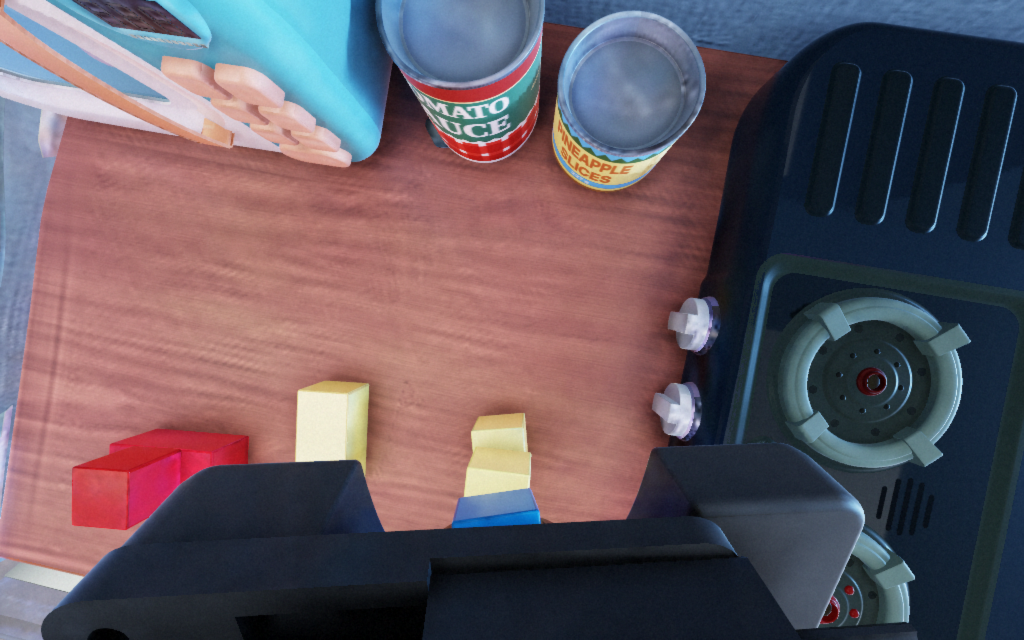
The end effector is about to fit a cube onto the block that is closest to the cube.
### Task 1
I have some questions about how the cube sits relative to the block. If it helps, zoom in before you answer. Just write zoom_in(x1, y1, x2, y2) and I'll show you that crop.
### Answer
zoom_in(430, 420, 640, 630)
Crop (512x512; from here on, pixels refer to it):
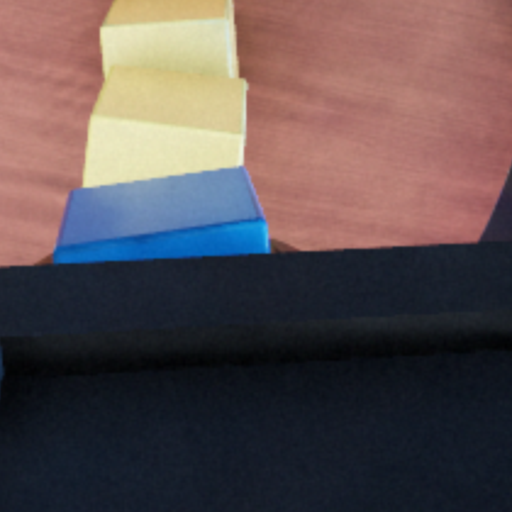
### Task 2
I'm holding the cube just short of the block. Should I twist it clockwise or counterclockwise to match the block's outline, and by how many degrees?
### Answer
Clockwise, 11.9 degrees.
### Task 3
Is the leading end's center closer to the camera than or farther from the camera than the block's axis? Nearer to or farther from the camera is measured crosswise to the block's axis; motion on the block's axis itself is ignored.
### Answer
Closer
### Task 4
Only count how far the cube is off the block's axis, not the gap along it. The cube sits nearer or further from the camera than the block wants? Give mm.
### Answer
Nearer, 3.7 mm.
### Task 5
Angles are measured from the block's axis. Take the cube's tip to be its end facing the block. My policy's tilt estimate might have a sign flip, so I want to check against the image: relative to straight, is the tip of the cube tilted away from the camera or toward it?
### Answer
The tip is tilted away from the camera.
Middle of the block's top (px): x=159, y=198
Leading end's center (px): x=167, y=268
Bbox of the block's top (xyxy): [73, 114, 246, 282]
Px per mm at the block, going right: 5.2
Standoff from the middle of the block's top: 2.92 cm
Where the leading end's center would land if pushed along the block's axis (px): x=179, y=183
